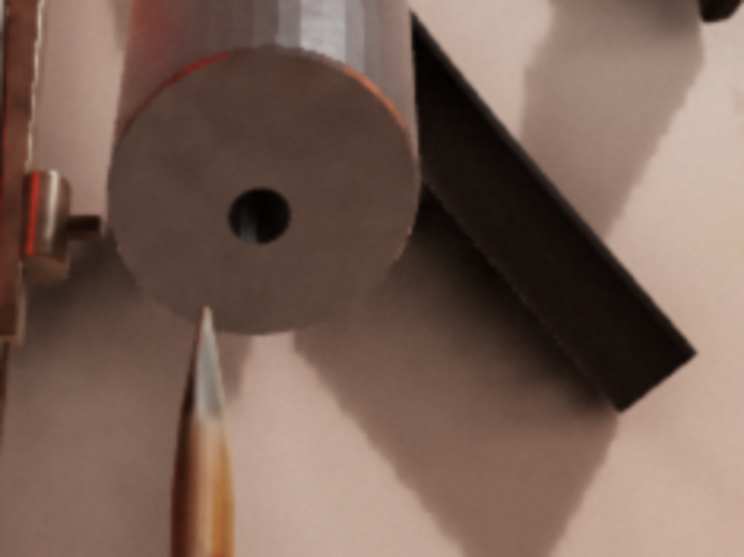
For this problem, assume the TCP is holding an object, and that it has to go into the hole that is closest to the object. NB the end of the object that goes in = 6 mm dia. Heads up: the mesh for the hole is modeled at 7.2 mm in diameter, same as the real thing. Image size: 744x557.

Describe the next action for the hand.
Swing the object's rear end 26° towards the camera, pivoting on its leading end. Move the object 5.6 mm right. Then guide it straight in.
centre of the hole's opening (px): (259, 217)
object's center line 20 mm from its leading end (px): (201, 493)
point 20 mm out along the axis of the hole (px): (254, 348)
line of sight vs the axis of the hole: 38°
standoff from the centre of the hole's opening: 15.1 mm
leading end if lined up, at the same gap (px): (255, 314)
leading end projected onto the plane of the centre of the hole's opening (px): (212, 211)
